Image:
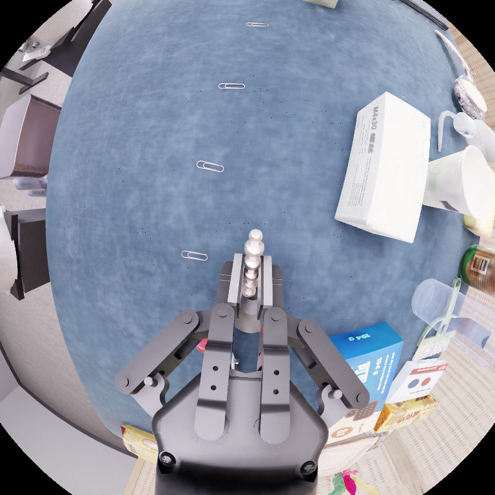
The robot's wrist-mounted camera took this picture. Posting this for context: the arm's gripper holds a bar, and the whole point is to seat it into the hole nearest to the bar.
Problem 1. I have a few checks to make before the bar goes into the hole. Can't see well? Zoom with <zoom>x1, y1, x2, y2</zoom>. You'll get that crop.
<zoom>190, 240, 290, 340</zoom>
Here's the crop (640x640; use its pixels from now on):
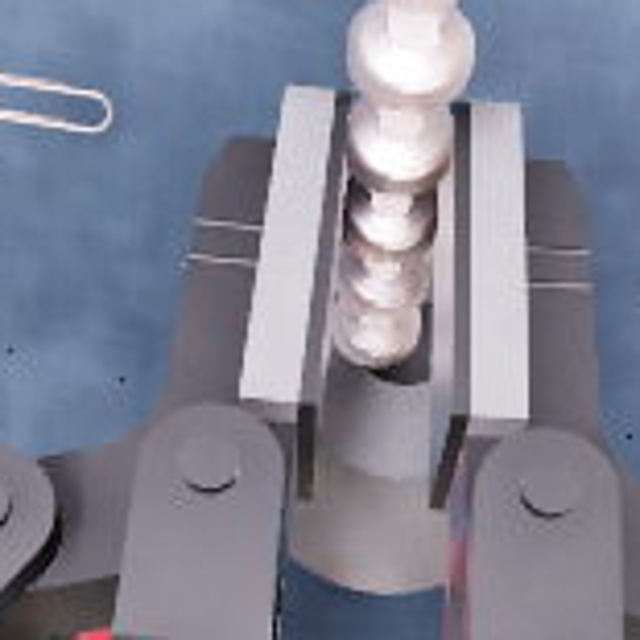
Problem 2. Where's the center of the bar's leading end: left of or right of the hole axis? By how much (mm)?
4.2 mm left
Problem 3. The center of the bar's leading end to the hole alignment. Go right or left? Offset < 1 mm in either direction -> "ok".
right
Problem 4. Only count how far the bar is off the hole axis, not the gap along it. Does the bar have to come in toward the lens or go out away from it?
out
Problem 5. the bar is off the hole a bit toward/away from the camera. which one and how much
toward, 1.7 mm
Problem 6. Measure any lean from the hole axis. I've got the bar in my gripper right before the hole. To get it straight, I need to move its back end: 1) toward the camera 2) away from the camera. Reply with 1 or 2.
2
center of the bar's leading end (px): (375, 329)
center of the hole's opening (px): (405, 340)
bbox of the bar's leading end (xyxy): [331, 290, 418, 369]
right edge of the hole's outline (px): (458, 346)
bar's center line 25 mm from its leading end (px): (385, 247)
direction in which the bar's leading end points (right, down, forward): [-0.04, 0.57, 0.82]
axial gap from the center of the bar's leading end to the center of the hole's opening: 4.2 mm
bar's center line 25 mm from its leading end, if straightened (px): (386, 211)
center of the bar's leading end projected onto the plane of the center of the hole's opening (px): (373, 346)
